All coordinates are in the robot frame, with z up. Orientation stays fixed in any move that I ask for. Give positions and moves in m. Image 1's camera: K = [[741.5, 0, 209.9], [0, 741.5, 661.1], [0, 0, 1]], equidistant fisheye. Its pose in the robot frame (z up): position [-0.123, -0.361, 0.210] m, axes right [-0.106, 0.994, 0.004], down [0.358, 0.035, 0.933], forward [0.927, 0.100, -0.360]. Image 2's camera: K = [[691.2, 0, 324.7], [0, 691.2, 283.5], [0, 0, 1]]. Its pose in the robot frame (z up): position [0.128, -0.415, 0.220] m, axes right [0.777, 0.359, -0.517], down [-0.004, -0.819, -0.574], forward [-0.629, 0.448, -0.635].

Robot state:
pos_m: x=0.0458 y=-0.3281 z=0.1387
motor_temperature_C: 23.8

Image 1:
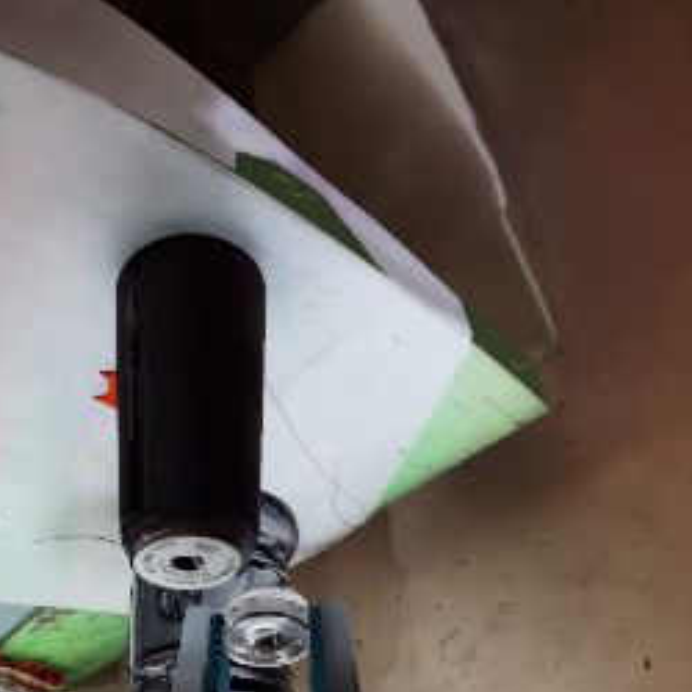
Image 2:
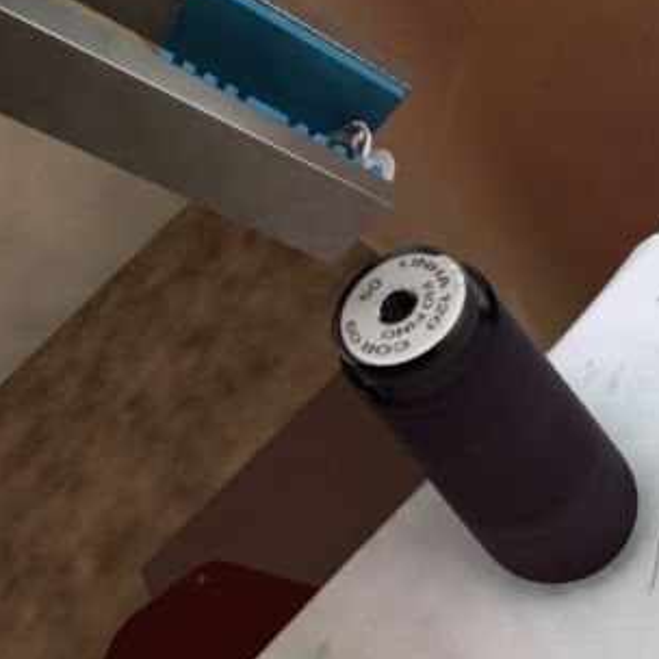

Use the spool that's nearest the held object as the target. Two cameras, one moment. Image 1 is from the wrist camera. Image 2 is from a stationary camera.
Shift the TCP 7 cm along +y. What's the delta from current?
x=0.0000 y=0.0700 z=0.0000
